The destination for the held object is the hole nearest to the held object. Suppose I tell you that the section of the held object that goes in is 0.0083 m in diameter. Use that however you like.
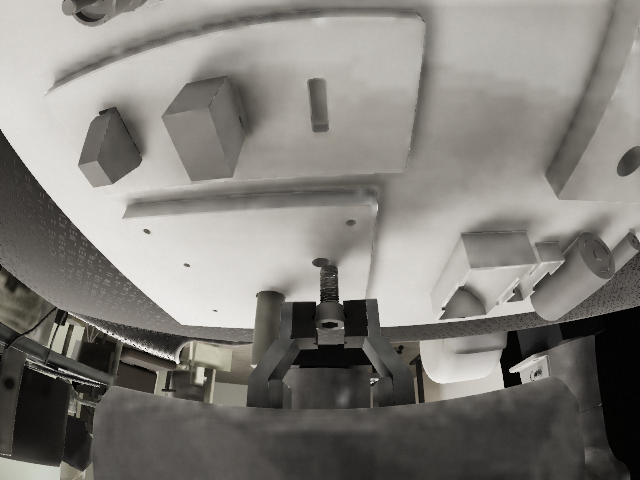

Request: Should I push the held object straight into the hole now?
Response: Not yet. Tilt the held object's back end 3.4 degrees to the far side, pivoting on its leading end. Move the held object 3.6 mm left and 1.8 mm to the near side. Then guide it straight in.
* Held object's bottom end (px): [329, 269]
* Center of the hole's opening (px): [321, 262]
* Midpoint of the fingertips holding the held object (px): [329, 303]
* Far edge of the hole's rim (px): [321, 267]
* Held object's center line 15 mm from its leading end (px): [329, 297]
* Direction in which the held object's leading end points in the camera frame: [0.00, -0.78, 0.63]
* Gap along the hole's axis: 2.4 mm
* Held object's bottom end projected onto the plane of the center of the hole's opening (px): [329, 264]
